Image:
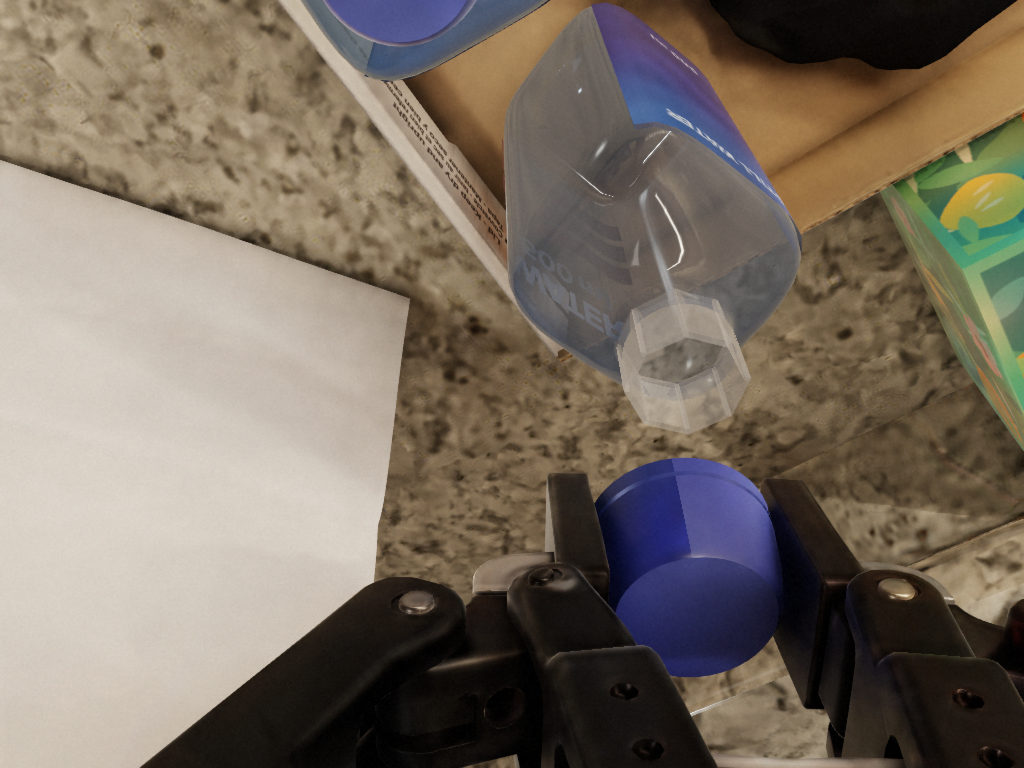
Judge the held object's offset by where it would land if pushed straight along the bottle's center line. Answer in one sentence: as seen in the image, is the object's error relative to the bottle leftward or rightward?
Its error is leftward.
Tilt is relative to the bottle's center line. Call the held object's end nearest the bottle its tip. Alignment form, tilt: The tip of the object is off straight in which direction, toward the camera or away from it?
The tip is off straight by 4° away from the camera.
